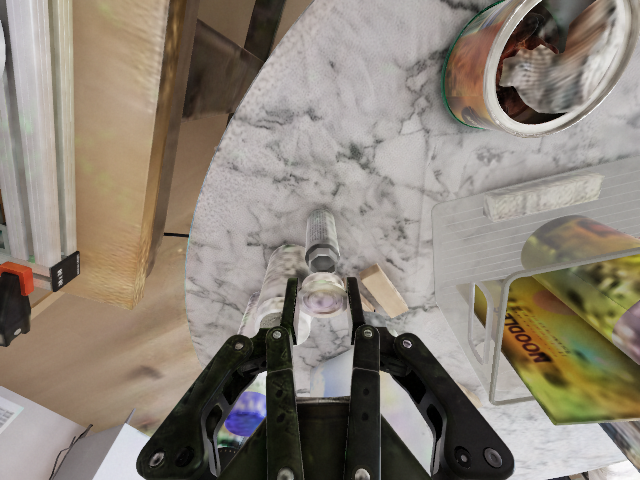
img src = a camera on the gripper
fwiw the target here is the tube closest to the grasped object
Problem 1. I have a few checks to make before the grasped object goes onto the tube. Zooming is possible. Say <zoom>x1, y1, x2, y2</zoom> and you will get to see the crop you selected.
<zoom>270, 220, 370, 320</zoom>
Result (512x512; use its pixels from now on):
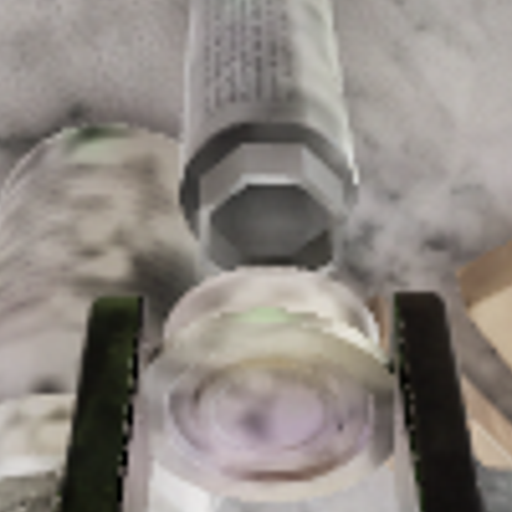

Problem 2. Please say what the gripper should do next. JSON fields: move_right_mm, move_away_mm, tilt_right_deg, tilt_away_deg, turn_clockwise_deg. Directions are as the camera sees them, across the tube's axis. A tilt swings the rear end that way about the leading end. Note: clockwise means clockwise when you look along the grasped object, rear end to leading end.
{"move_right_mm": 0.6, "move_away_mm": 1.6, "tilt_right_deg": 3, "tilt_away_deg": -9, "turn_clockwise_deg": 0}
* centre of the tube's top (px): [271, 237]
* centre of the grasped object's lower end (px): [271, 341]
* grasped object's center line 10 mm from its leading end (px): [269, 400]
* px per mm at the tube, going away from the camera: 5.4
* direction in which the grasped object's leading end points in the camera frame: [0.03, -0.61, 0.79]
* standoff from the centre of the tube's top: 26 mm
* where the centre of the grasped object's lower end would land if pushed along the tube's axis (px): [266, 229]
